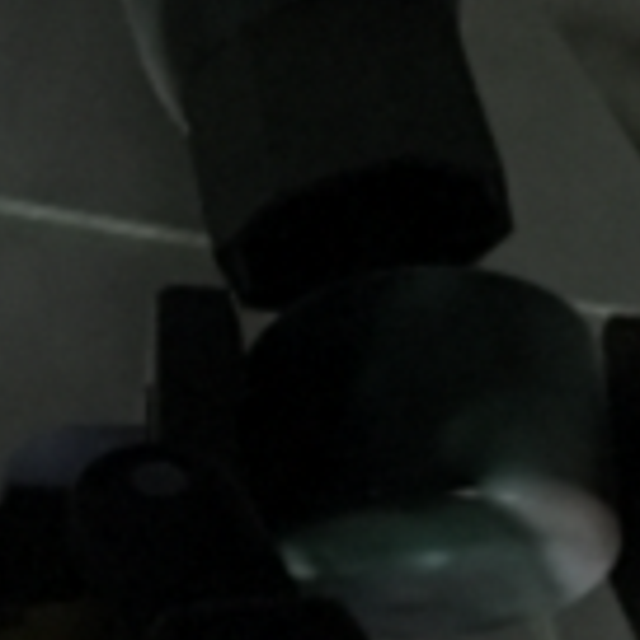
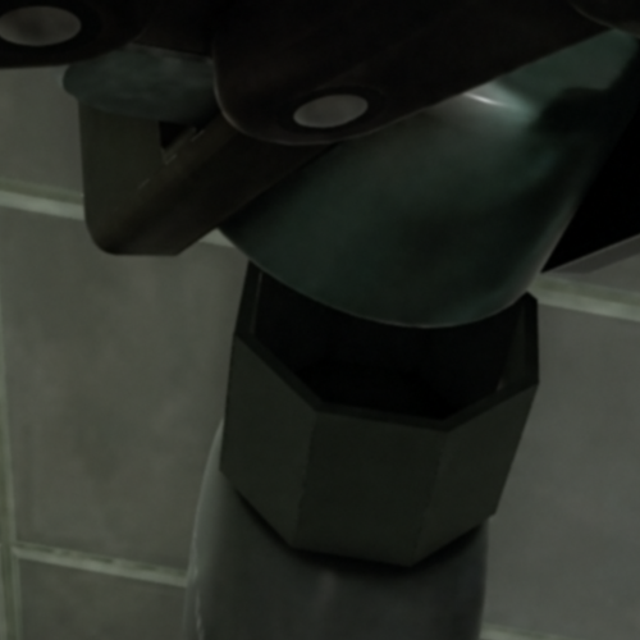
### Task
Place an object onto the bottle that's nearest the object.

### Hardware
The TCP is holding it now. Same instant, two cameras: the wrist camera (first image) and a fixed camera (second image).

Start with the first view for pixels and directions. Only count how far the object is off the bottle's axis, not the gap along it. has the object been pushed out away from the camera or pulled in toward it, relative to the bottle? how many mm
pushed out away from the camera, 5.4 mm
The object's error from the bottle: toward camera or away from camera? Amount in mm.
Away from camera, 5.4 mm.
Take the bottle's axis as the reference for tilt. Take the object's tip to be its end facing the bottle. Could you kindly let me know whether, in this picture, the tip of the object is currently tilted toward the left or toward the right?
The tip is tilted toward the right.
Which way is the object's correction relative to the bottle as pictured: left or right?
Left
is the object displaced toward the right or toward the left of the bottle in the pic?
toward the right
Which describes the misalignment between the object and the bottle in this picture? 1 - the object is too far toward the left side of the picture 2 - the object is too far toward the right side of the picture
2
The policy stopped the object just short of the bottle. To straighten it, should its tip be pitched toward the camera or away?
Its tip should be pitched toward the camera.
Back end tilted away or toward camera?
toward
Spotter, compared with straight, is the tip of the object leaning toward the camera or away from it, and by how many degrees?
Away from the camera, 7.4°
